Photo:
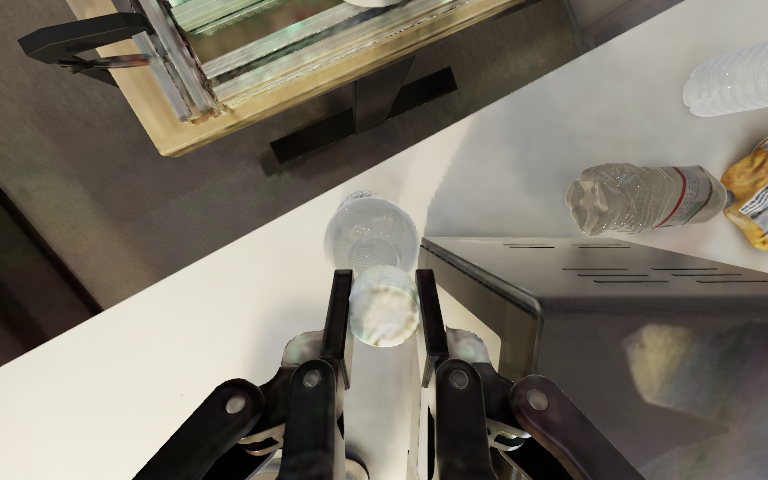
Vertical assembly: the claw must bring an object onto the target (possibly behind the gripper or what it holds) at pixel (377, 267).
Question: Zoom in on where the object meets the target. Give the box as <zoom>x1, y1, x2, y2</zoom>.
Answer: <zoom>310, 210, 470, 370</zoom>
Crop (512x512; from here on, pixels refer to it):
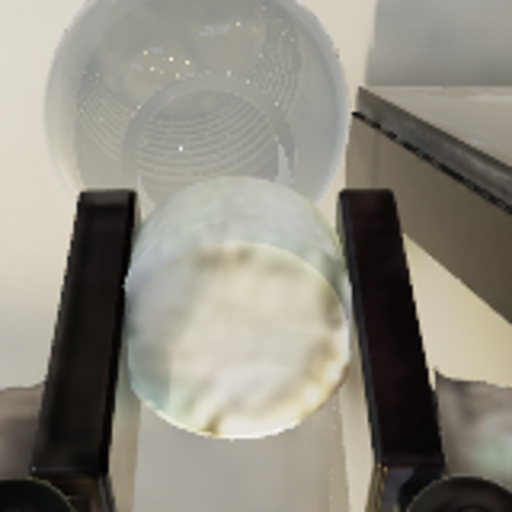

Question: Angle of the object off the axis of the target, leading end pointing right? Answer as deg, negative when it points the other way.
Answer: 6
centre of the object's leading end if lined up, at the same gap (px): (236, 263)
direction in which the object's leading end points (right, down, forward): [-0.01, -0.30, 0.95]
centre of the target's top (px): (214, 183)

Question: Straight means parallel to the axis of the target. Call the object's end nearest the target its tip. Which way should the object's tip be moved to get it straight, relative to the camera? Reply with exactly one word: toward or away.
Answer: away

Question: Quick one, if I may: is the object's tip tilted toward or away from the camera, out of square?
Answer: Toward
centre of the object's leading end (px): (235, 278)
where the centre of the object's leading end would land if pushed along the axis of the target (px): (214, 195)

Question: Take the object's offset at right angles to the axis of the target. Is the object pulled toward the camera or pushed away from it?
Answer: pushed
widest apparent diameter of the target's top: 155 px
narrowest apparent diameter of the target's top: 147 px
